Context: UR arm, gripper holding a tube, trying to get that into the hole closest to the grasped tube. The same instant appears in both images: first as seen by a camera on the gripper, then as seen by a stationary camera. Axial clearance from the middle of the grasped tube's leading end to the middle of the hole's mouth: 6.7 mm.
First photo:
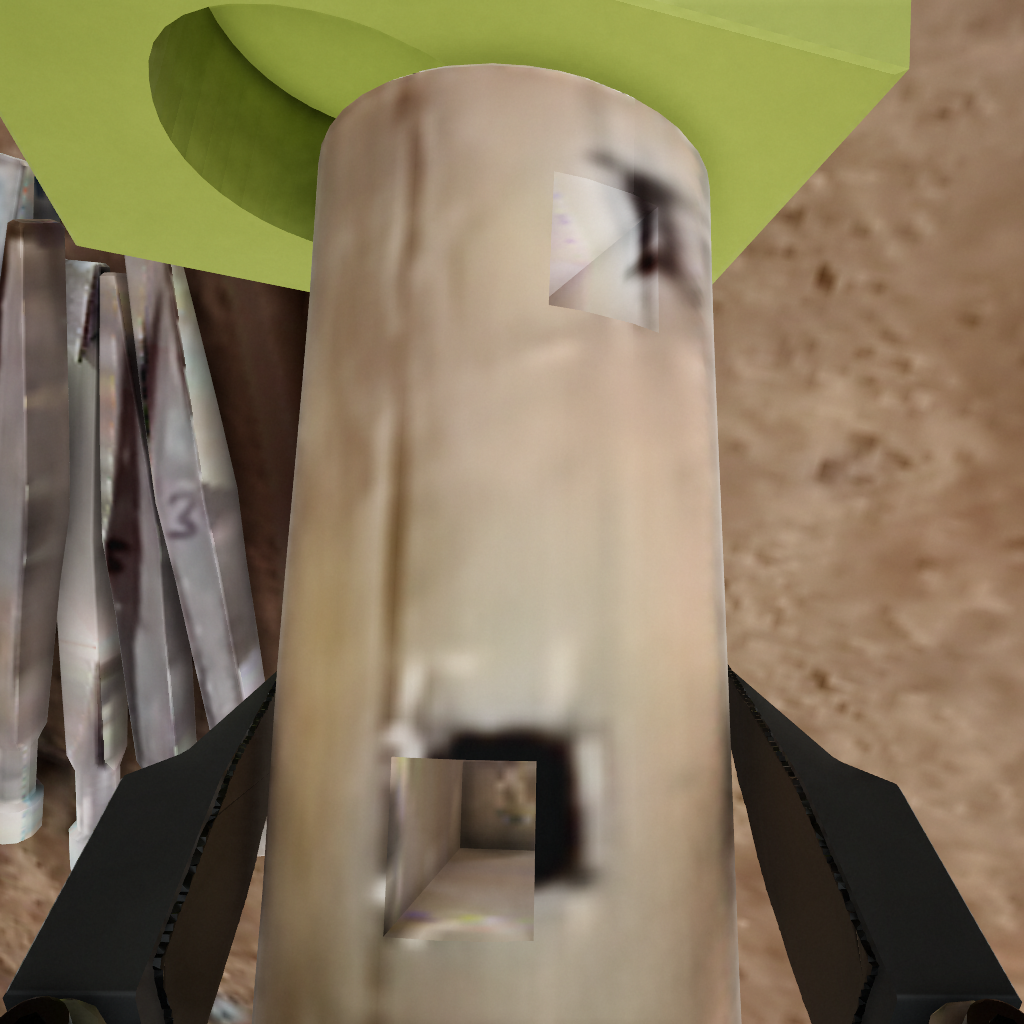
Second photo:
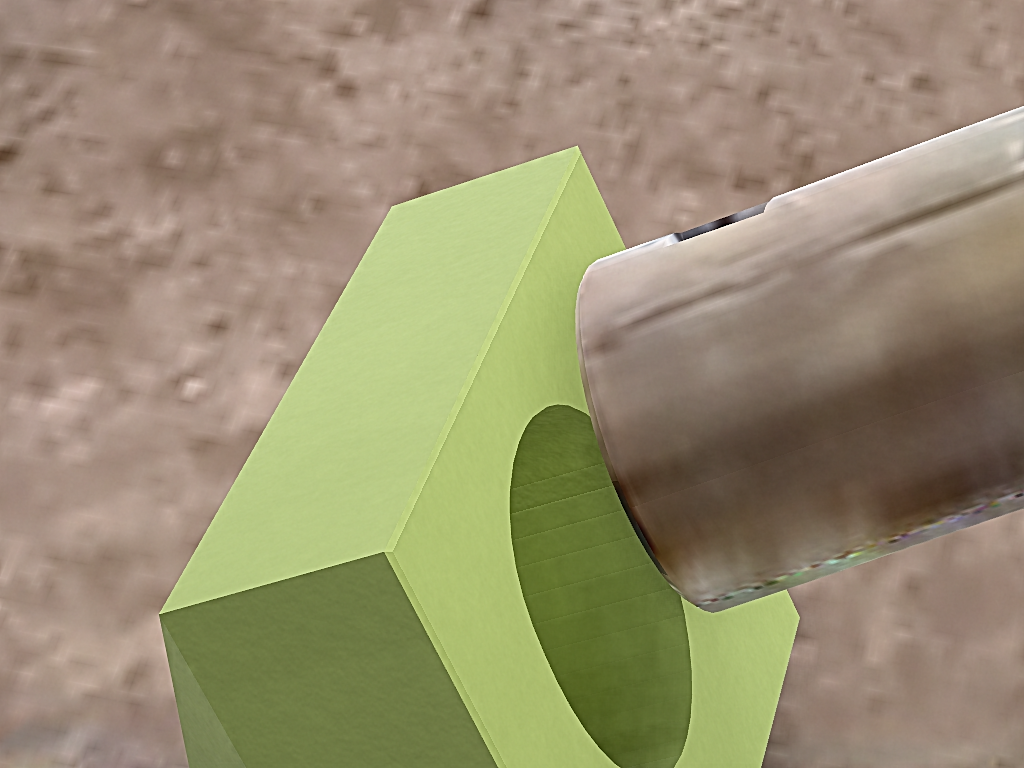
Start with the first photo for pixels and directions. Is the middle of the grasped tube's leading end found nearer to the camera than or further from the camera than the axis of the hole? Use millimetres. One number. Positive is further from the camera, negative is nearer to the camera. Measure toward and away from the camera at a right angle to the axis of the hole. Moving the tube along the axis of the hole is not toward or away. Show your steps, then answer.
The first photo: leading end at (507, 193), hole at (339, 156)
The second photo: leading end at (648, 441), hole at (605, 593)
Let g be the gap along the axis, d the offset away from the first photo's camera, and s the offset to the right in the first photo
s ≈ 28.6 mm
In the first photo it looks -1.8 mm out along the axis: 0.84 g + 0.54 d - 0.05 s = -1.8
In the second photo it looks -23.2 mm across the axis (down is positive): 0.88 d - 0.48 s = -23.2
Solving: g = 6.5 mm, d = -10.8 mm
Answer: -10.8
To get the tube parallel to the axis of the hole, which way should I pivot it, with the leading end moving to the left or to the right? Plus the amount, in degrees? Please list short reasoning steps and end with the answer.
Leading end at (507, 193)
50 mm back along its center line: (500, 486)
If it were straight, that would be at (466, 483)
The difference has a component of 34.0 px to the right
At about 6.48 px/mm, that's 34.0 / 6.48 = 5.2 mm
Its rear end leans asin(5.2 / 50) = 6° that way, so its leading end points to the left
Answer: 6 deg right
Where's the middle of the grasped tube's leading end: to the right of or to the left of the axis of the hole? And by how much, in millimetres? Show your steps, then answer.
Leading end at (507, 193), hole at (339, 156)
Gap along the axis ≈ 6.7 mm
Pushed straight in, it lands at (512, 157)
Its miss has a component of 170.5 px to the right
Scale that way ≈ 5.96 px/mm
Offset = 170.5 / 5.96 = 28.6 mm
Answer: 28.6 mm right
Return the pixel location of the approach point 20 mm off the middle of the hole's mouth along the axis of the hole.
(319, 260)
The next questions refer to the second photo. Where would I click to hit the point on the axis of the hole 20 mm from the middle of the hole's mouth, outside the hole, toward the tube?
(714, 564)
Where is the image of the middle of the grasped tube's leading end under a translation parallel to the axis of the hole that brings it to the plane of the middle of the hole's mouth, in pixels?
(613, 451)
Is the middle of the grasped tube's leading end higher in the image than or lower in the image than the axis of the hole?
higher
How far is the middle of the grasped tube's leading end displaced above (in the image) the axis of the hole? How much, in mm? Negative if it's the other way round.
+22.7
